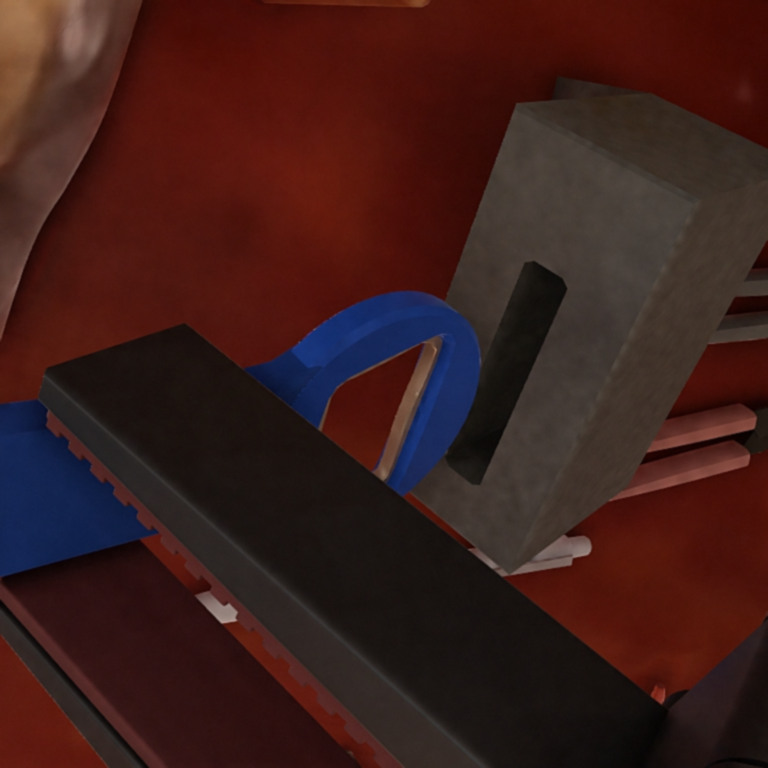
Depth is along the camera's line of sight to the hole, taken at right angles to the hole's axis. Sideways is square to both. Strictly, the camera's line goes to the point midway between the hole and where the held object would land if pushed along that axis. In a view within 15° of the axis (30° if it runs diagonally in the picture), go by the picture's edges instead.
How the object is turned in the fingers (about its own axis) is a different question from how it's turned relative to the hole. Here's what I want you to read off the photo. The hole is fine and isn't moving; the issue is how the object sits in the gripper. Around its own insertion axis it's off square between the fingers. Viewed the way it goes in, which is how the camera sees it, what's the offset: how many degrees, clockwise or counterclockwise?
8.5 degrees counterclockwise
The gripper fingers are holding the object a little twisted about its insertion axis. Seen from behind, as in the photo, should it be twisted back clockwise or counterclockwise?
Clockwise
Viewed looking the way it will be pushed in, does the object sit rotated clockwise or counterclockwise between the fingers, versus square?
counterclockwise
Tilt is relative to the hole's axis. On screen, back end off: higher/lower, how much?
Higher, 9.5°
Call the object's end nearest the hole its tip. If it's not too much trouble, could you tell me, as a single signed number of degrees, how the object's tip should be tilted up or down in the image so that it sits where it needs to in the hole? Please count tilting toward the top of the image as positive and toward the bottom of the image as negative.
+9.5°
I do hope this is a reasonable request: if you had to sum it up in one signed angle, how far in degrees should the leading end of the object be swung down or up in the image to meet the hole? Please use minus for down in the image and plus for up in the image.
+9.5°
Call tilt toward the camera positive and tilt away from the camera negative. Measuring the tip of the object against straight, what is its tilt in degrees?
+2.6°
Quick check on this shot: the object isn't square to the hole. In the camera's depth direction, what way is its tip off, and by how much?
Toward the camera, 2.6°
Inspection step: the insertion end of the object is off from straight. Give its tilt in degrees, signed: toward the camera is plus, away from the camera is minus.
2.6°
